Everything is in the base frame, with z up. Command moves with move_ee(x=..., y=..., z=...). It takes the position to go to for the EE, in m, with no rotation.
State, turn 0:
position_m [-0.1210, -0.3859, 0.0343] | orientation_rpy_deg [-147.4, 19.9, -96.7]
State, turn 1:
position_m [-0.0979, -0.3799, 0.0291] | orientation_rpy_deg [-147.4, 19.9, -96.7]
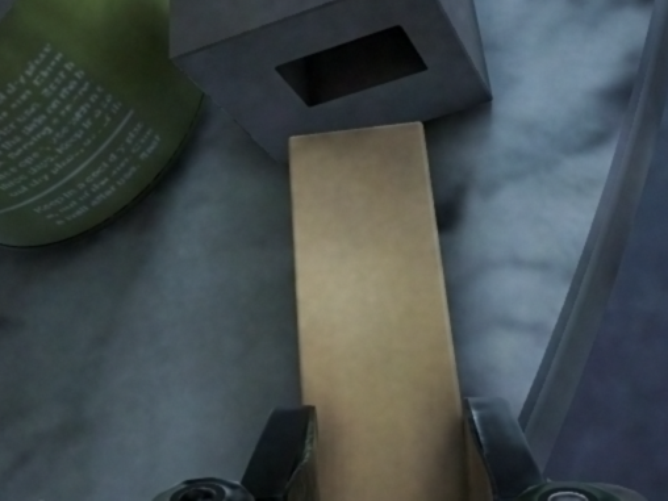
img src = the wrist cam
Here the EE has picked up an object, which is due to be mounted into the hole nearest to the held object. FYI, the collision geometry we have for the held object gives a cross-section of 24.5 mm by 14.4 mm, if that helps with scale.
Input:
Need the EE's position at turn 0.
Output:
[-0.1210, -0.3859, 0.0343]
